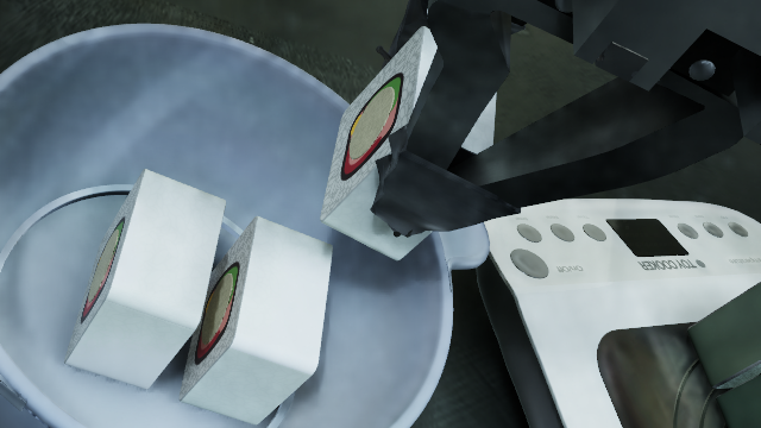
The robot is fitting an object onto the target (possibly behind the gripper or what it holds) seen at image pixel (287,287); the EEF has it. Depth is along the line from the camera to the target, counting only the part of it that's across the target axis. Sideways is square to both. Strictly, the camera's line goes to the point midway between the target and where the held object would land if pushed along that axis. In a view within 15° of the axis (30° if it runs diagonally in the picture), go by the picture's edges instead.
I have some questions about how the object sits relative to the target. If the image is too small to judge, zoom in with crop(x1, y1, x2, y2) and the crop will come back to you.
crop(160, 8, 580, 428)
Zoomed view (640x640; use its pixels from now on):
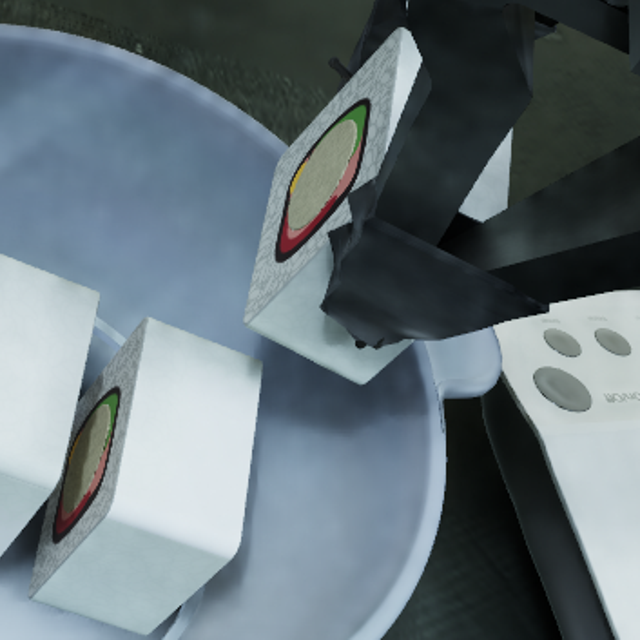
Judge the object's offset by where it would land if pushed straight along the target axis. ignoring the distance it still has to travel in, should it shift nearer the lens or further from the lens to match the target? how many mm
nearer the lens, 19.6 mm
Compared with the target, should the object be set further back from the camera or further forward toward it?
Further forward
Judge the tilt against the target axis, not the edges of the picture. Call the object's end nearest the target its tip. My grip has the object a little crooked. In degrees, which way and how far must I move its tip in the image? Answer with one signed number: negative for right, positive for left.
-3°
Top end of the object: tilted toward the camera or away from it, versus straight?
Away
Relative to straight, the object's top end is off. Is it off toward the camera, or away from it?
away
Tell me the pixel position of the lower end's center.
[211, 299]
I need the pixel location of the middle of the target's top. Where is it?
[193, 425]
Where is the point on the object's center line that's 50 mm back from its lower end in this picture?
[384, 117]
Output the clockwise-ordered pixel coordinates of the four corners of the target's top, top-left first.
[146, 312], [265, 357], [243, 546], [112, 503]
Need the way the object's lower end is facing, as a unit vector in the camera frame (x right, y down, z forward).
[-0.54, 0.51, 0.67]
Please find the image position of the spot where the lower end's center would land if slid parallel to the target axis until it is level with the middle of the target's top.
[202, 310]
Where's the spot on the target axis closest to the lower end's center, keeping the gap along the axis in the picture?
[203, 415]
